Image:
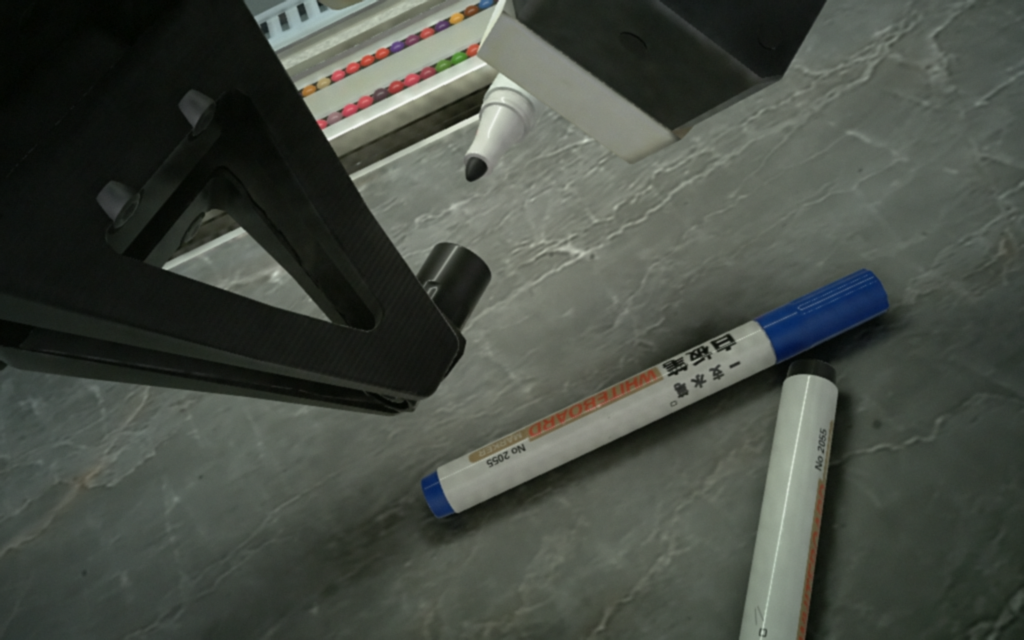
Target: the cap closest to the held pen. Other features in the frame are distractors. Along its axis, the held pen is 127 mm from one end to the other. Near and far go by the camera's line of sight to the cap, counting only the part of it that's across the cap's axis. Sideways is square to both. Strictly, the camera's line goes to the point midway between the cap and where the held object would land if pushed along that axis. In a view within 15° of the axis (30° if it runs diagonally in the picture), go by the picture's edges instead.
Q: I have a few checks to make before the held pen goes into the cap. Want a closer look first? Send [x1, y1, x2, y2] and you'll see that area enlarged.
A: [310, 40, 620, 350]
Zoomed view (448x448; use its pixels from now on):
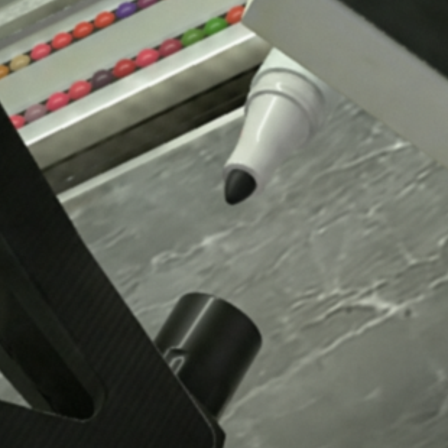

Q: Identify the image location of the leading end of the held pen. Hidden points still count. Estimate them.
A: (229, 202)

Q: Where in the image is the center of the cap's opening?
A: (220, 323)

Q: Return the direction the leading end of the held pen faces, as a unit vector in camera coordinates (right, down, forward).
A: [-0.37, 0.75, -0.54]

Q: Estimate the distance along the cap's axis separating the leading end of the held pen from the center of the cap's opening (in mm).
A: 15 mm

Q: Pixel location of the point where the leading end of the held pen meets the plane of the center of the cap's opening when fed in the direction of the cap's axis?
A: (183, 276)

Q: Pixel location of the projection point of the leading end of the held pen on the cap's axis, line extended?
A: (263, 251)

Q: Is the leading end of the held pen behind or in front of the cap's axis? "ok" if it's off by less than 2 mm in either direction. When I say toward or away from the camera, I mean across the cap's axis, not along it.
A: In front

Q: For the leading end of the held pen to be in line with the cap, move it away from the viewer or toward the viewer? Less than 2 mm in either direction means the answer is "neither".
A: Away

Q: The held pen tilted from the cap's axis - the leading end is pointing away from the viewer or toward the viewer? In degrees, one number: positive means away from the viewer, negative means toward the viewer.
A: -6
